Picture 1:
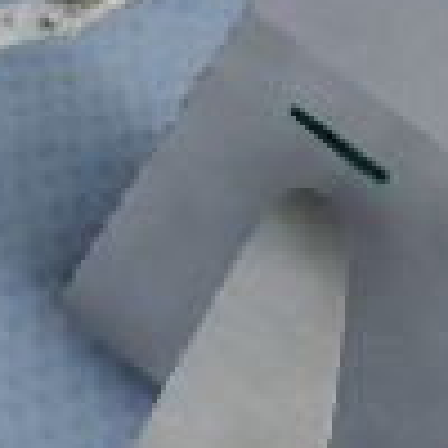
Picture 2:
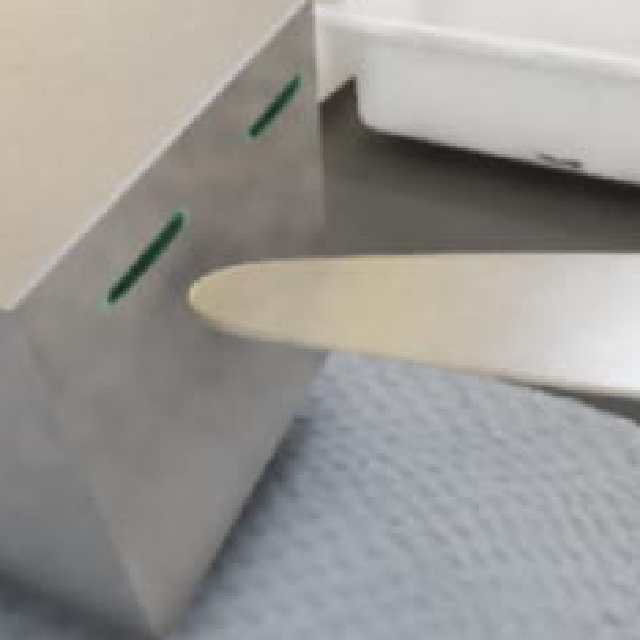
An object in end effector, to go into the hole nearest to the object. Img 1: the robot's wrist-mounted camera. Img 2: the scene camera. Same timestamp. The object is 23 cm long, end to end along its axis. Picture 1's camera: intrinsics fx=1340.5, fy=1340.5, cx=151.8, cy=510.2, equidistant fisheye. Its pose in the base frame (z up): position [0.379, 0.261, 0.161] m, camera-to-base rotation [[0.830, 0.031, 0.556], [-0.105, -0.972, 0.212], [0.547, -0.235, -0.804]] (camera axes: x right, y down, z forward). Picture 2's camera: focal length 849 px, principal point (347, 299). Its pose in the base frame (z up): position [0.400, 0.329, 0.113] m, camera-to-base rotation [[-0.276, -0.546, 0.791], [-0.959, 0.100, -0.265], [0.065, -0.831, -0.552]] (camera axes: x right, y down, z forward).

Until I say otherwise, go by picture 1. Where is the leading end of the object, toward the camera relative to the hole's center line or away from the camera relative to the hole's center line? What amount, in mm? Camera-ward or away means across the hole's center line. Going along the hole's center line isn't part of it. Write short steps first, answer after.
Picture 1: leading end at (318, 194), hole at (338, 145)
Picture 2: leading end at (188, 293), hole at (147, 258)
Let g be the gap along the axis, d the offset away from picture 1's camera, and s the offset to the right in picture 1
s ≈ 0.9 mm
In picture 1 it looks 5.7 mm out along the axis: 0.66 g + 0.75 d = 5.7
In picture 2 it looks 2.2 mm across the axis (down is positive): 0.56 d - 0.83 s = 2.2
Solving: g = 2.7 mm, d = 5.3 mm
Answer: away, 5.3 mm
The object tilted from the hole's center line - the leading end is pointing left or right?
left
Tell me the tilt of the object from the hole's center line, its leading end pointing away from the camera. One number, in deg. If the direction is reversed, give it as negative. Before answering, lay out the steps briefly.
Leading end at (318, 194)
30 mm back along its center line: (261, 380)
If it were straight, that would be at (202, 385)
The difference has a component of 29.2 px toward the camera
At about 6.55 px/mm, that's 29.2 / 6.55 = 4.5 mm
Its tail end leans asin(4.5 / 30) = 9° that way, so its leading end points away from the camera
Answer: 9
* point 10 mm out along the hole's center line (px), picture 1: (304, 201)
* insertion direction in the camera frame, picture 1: [0.44, -0.74, 0.51]
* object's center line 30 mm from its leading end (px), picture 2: (491, 313)
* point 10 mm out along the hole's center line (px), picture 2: (241, 286)
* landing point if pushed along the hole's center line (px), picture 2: (166, 287)
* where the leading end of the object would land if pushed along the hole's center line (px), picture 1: (327, 180)
